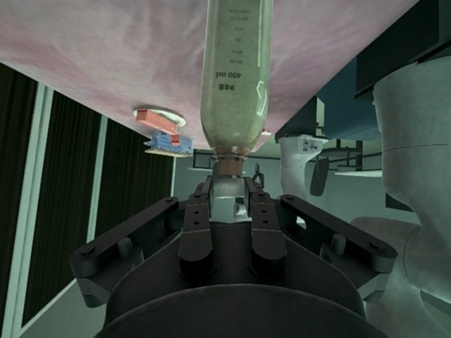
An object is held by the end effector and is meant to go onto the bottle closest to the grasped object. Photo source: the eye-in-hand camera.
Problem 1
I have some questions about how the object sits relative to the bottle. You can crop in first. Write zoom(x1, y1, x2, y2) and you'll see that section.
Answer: zoom(170, 140, 270, 240)
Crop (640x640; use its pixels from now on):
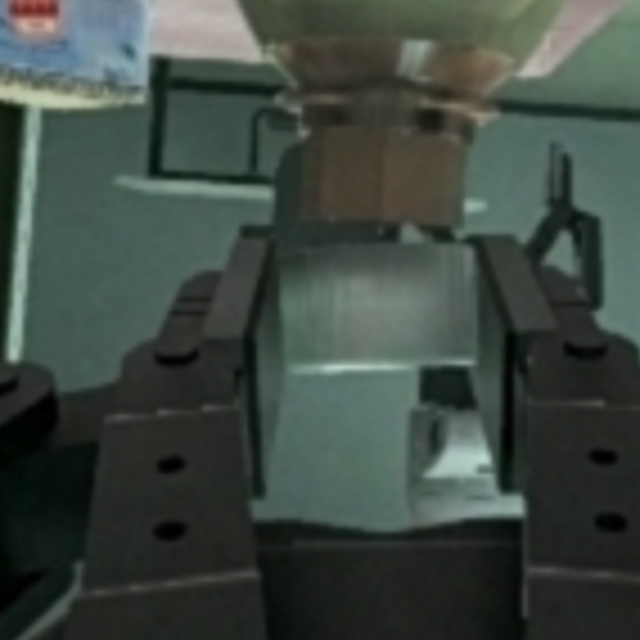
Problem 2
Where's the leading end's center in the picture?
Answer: [377, 254]
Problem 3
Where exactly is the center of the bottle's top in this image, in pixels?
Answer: [381, 223]
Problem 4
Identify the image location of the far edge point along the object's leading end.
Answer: [377, 264]
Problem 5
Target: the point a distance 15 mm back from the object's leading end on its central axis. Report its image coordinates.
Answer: [381, 358]
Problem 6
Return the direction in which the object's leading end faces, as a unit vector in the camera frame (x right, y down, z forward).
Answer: [-0.04, -0.98, 0.18]
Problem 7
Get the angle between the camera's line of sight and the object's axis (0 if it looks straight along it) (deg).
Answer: 84°
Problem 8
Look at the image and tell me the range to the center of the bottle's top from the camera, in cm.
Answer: 15.1 cm
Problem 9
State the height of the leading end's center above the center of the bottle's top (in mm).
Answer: 4.4 mm
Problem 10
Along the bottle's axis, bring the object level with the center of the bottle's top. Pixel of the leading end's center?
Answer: [379, 224]
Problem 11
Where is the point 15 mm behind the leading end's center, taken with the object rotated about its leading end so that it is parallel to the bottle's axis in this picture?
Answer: [370, 357]
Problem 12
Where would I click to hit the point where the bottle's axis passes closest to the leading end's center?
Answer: [379, 254]
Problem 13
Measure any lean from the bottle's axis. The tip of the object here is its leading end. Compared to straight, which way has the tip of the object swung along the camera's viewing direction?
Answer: Away from the camera
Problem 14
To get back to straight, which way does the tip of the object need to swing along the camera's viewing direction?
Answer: Toward the camera
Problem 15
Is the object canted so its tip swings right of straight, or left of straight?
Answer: Left
